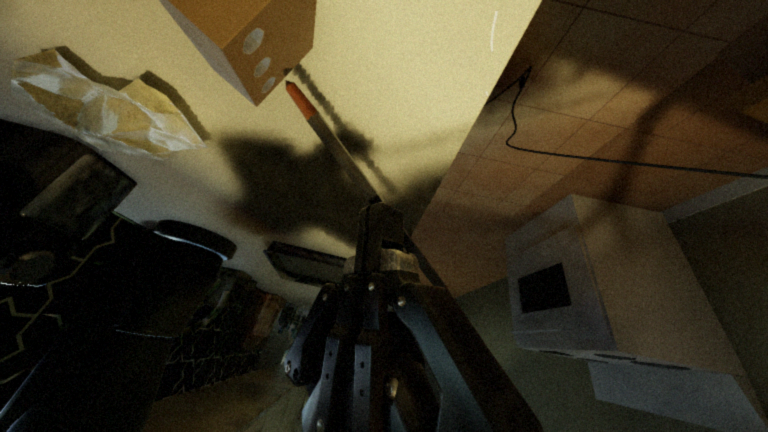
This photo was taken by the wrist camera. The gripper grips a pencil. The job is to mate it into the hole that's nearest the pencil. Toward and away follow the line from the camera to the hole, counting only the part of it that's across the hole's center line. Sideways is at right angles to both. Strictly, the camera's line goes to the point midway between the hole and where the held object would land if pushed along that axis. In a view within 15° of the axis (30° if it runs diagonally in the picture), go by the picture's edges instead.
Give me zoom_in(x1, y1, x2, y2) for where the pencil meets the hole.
zoom_in(220, 30, 330, 140)
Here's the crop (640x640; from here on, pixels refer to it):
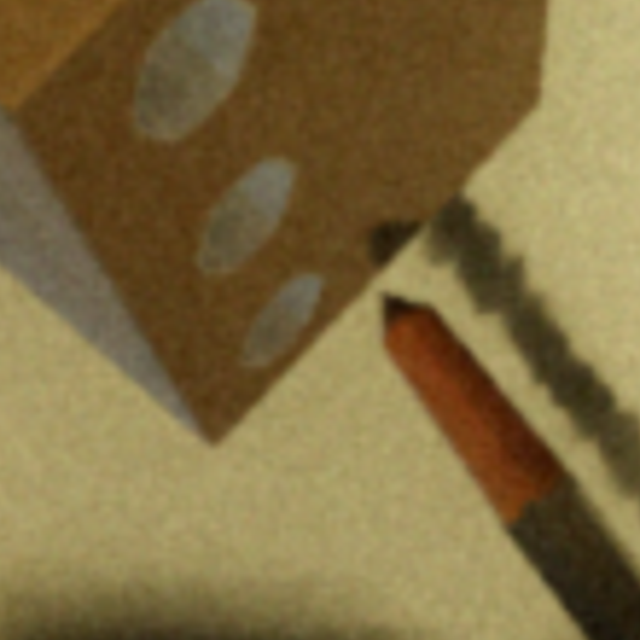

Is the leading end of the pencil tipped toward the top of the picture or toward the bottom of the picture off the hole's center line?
Up

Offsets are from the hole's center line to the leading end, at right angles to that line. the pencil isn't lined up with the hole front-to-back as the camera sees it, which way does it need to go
forward, toward the camera

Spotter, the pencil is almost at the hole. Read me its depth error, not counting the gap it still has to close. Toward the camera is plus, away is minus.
-4.3 mm

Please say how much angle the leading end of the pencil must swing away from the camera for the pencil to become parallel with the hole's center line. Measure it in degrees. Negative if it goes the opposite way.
2

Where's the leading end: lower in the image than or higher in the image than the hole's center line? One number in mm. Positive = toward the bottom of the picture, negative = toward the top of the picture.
-3.0

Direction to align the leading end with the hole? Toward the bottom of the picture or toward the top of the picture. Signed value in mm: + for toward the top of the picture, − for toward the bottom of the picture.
-3.0
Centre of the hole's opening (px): (247, 217)
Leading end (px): (380, 290)
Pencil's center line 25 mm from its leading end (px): (592, 573)
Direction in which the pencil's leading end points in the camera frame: [-0.56, -0.73, -0.39]
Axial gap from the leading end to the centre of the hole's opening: 8.1 mm
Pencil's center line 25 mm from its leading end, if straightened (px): (633, 533)
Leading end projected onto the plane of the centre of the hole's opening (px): (289, 202)
